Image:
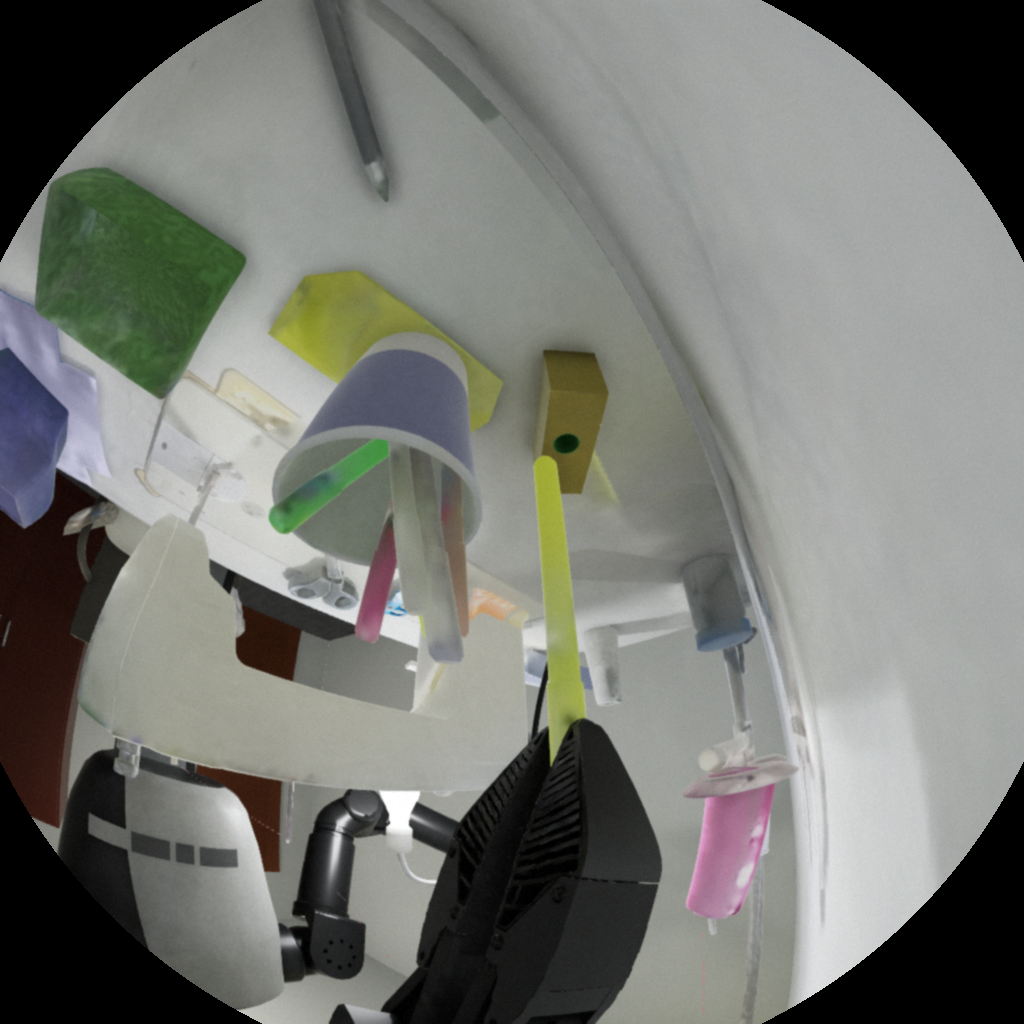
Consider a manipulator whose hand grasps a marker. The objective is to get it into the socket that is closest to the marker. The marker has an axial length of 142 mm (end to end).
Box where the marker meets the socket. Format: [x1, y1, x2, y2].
[430, 380, 620, 570]
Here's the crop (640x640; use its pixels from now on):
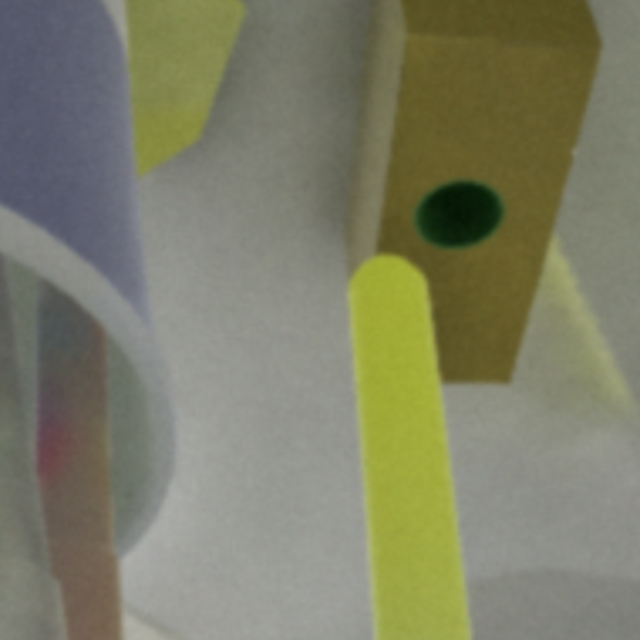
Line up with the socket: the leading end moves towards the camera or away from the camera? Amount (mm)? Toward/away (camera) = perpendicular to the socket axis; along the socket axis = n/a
12 mm away
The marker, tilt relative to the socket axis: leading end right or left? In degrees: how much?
0°
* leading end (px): [385, 273]
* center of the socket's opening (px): [459, 215]
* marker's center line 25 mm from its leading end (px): [399, 413]
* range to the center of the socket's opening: 20.8 cm
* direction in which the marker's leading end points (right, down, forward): [-0.02, -0.80, 0.60]
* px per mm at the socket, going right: 6.4
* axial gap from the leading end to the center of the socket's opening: 21 mm
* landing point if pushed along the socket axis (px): [373, 172]
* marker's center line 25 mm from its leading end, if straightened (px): [400, 415]
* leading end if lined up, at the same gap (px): [476, 316]
